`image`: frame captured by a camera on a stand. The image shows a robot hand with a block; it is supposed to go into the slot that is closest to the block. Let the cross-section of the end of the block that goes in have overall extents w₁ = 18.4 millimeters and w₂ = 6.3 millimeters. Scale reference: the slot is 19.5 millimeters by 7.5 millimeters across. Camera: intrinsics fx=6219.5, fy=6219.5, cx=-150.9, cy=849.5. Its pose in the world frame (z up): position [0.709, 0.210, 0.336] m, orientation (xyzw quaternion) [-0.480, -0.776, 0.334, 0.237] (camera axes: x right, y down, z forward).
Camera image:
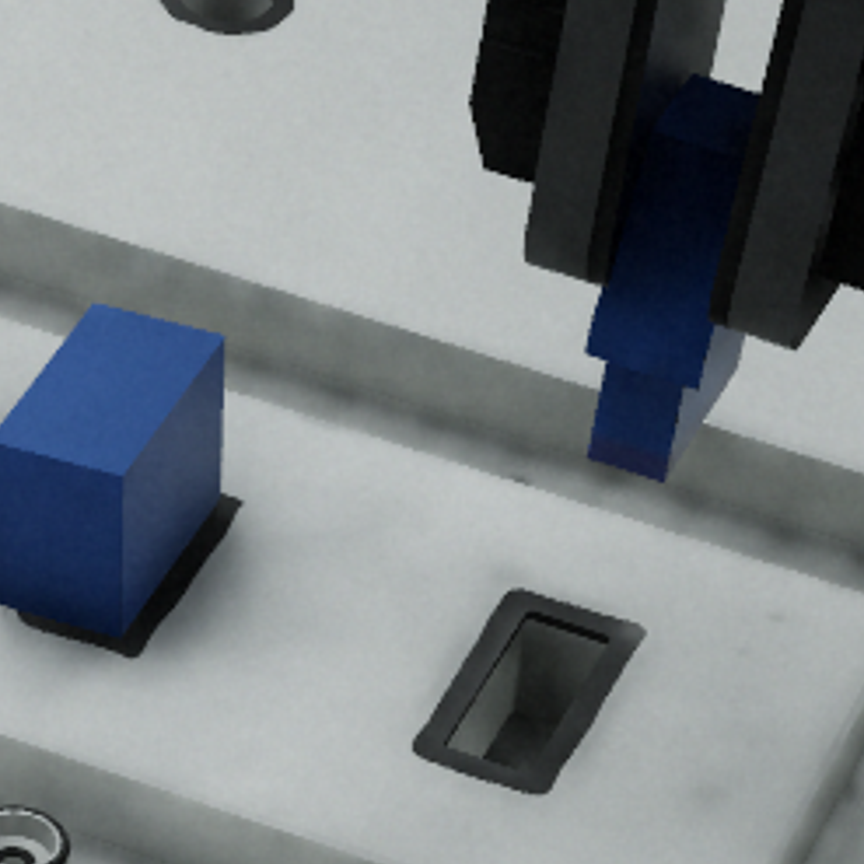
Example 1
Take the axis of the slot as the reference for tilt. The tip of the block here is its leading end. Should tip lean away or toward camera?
away

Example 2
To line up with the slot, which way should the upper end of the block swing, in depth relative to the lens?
Toward the lens

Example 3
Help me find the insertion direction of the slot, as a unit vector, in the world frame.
[0.00, 0.00, -1.00]

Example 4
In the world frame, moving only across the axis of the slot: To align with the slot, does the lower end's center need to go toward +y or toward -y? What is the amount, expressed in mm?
6.5 mm -y

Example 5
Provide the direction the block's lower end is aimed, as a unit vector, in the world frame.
[0.07, -0.01, -1.00]

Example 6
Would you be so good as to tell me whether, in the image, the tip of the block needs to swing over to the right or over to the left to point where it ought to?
It needs to swing 2° over to the right.

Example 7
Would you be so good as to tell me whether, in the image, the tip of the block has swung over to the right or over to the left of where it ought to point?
It has swung 2° over to the left.

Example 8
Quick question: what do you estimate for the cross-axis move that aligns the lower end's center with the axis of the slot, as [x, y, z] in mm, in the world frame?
[2.5, -6.5, 0.0]

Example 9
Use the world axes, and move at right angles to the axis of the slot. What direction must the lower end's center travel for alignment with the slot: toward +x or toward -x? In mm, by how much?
2.5 mm +x

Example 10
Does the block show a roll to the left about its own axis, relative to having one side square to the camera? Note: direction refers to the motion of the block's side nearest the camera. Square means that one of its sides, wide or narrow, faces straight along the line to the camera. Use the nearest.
yes

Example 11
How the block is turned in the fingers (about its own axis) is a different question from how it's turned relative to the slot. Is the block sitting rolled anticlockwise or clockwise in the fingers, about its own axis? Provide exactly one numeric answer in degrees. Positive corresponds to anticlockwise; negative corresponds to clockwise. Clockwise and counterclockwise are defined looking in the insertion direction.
0

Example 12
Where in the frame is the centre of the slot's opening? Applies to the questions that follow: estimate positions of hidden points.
[528, 690]

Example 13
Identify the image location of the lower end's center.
[663, 412]

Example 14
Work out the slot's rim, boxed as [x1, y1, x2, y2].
[441, 608, 613, 775]

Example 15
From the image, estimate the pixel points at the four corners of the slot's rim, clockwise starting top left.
[527, 608], [613, 636], [529, 775], [441, 745]

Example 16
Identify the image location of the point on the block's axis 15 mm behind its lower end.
[697, 249]

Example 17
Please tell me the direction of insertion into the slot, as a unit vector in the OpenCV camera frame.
[-0.05, 0.75, 0.66]

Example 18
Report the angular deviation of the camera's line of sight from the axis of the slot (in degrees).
51

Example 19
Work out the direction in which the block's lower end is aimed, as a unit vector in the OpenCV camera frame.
[-0.09, 0.78, 0.62]

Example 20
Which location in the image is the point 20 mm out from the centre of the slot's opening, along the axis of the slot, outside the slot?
[558, 495]

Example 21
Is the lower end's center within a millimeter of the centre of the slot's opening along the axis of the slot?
no

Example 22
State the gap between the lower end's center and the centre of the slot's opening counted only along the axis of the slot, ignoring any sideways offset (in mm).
29.0

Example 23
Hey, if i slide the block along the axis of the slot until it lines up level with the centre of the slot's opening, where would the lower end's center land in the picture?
[615, 697]
